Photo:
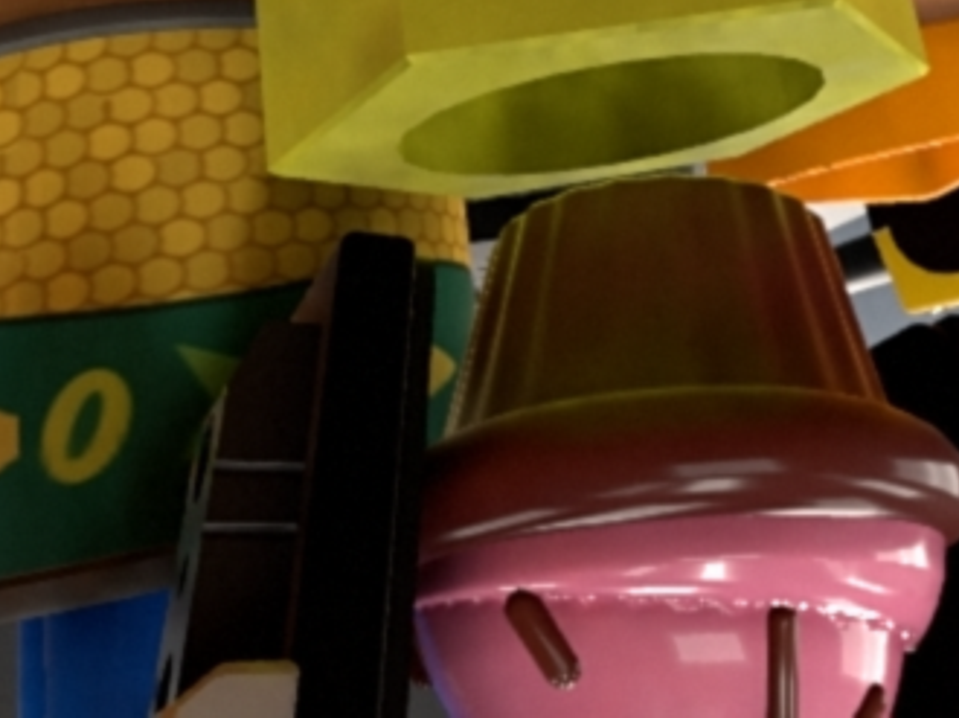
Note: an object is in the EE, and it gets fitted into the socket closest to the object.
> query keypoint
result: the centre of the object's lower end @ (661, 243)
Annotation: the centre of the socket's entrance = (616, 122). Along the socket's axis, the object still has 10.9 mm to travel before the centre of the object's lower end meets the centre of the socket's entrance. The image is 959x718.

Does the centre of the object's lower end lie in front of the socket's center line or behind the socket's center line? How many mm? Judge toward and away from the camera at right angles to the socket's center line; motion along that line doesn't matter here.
behind, 8.9 mm

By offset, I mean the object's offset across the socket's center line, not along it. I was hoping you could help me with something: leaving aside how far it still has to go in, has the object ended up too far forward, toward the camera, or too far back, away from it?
back

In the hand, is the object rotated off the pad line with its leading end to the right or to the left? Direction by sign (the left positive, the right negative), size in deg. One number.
0.2

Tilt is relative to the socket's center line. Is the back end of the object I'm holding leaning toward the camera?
Yes.

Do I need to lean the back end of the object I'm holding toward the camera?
No.

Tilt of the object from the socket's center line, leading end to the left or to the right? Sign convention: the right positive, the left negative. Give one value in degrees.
6.7

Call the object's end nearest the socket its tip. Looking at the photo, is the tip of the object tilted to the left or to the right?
To the right.

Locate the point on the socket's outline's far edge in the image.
(625, 163)

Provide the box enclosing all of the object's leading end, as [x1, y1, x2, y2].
[491, 169, 827, 302]

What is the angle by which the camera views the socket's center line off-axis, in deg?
76.8°

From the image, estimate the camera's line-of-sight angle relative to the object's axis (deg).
67.4°

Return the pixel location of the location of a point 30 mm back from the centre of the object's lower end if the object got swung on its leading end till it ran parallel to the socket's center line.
(716, 569)

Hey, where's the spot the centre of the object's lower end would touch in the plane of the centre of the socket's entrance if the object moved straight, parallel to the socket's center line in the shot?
(643, 137)
